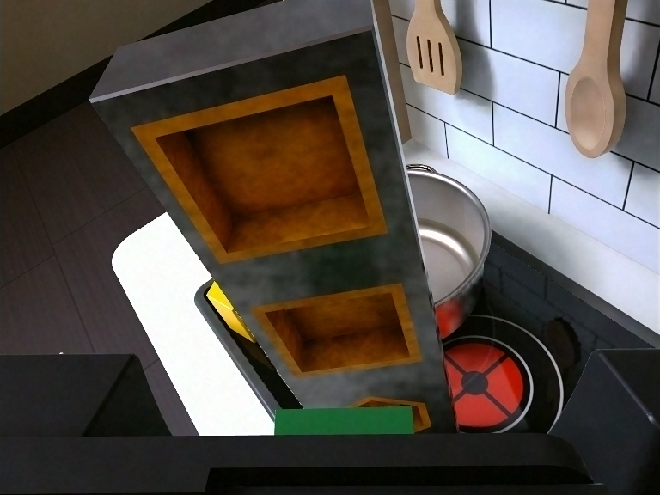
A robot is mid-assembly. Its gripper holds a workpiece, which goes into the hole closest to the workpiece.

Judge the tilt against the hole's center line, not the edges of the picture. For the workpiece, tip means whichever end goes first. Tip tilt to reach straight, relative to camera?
7° away from the camera.
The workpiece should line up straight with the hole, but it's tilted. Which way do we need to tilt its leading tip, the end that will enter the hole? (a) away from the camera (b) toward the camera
a
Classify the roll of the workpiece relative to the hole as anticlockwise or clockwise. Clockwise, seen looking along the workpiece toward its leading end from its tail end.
Clockwise
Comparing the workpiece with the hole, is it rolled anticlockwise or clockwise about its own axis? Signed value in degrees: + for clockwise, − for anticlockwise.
12
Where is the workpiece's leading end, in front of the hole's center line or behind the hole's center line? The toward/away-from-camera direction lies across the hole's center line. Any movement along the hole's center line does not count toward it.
Behind
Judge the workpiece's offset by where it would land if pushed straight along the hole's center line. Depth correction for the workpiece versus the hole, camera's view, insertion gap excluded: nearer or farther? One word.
nearer
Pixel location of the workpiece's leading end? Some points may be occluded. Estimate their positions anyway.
(344, 426)
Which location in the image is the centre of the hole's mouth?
(341, 336)
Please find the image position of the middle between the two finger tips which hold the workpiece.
(340, 449)
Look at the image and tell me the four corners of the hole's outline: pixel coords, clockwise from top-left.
(264, 312), (391, 292), (410, 357), (302, 372)
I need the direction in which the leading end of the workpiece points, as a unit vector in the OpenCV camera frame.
[-0.01, -0.82, 0.57]
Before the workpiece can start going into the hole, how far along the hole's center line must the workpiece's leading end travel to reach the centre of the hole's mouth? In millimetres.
27 mm
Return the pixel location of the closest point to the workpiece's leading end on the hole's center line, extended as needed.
(343, 413)
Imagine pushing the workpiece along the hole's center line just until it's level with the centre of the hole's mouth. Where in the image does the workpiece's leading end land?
(343, 351)
